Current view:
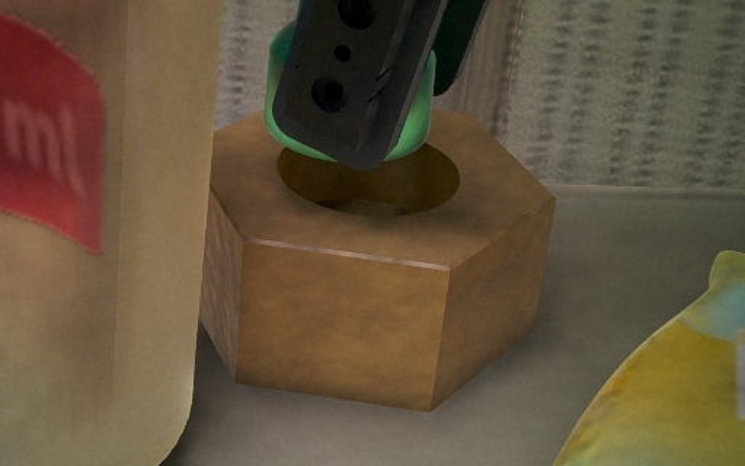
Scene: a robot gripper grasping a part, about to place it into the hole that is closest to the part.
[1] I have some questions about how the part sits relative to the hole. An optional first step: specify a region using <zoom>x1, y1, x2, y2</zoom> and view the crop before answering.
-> <zoom>170, 0, 540, 370</zoom>
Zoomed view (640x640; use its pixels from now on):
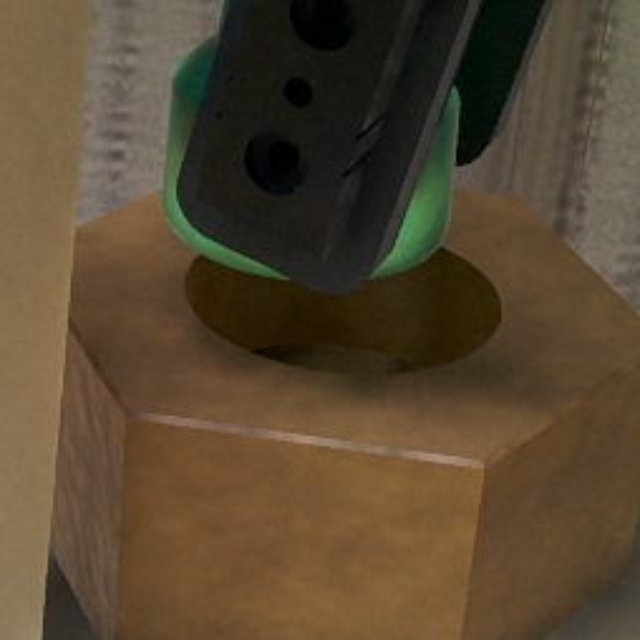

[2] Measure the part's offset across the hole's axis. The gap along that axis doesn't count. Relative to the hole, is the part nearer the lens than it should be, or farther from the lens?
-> Nearer

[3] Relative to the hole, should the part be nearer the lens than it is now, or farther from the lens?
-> Farther

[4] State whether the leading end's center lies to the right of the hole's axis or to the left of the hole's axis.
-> Left

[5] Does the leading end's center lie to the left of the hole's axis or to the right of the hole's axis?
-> Left

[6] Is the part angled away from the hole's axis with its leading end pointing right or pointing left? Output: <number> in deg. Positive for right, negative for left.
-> 0
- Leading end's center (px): (305, 219)
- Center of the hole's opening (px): (343, 293)
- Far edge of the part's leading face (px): (312, 160)
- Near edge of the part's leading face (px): (297, 284)
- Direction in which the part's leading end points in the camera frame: [-0.09, 0.86, 0.50]
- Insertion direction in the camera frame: [-0.09, 0.86, 0.51]
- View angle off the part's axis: 64°
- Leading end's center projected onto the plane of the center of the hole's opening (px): (297, 307)
